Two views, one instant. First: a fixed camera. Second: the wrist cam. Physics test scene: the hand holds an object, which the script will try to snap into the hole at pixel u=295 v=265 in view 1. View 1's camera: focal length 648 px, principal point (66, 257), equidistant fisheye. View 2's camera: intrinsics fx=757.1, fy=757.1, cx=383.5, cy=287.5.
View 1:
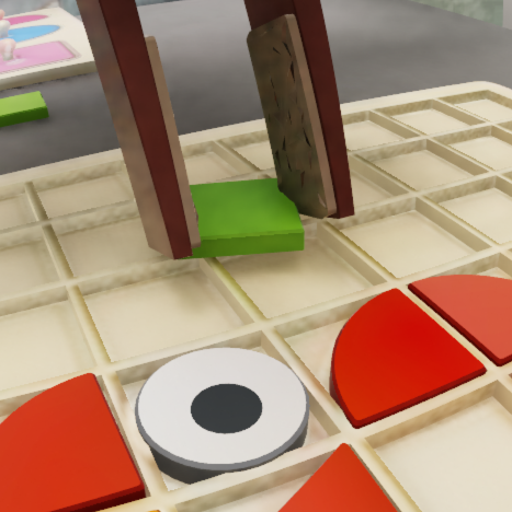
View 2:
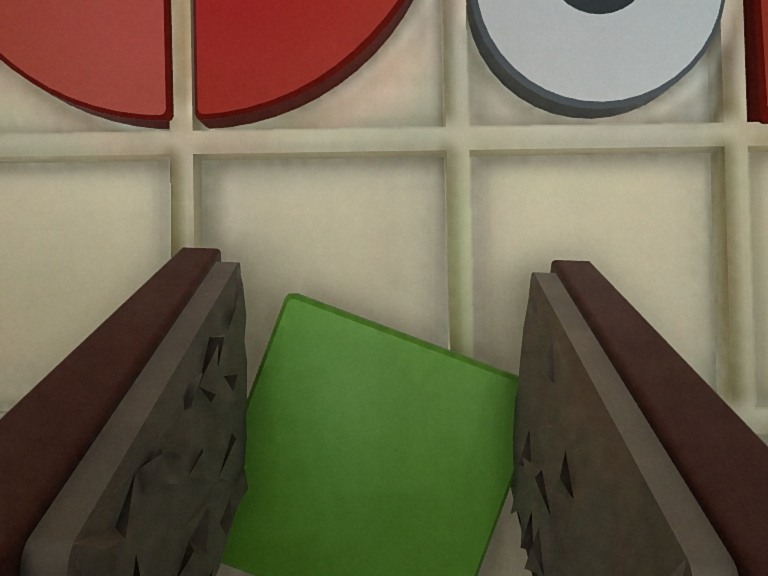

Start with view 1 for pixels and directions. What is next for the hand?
Twist the object 21° anticlockwise, as seen from its rear end. Shift the object 12 mm to the right and 14 mm toward the viewer. Then push it straight in.
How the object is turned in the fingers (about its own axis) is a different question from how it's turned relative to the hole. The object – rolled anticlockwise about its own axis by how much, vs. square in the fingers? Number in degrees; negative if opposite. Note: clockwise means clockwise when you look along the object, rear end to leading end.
-19
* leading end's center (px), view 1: (236, 224)
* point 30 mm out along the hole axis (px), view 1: (295, 118)
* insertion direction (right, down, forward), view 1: [0.16, 0.86, 0.49]
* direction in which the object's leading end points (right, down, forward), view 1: [0.18, 0.86, 0.48]
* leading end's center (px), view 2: (369, 460)
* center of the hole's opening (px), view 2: (321, 282)
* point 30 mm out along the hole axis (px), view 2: (274, 266)
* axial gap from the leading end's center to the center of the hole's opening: 2 mm
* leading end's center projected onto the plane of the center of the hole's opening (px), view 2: (370, 456)
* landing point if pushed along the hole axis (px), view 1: (236, 231)
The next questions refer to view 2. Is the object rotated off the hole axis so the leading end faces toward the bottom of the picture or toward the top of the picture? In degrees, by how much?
1° up
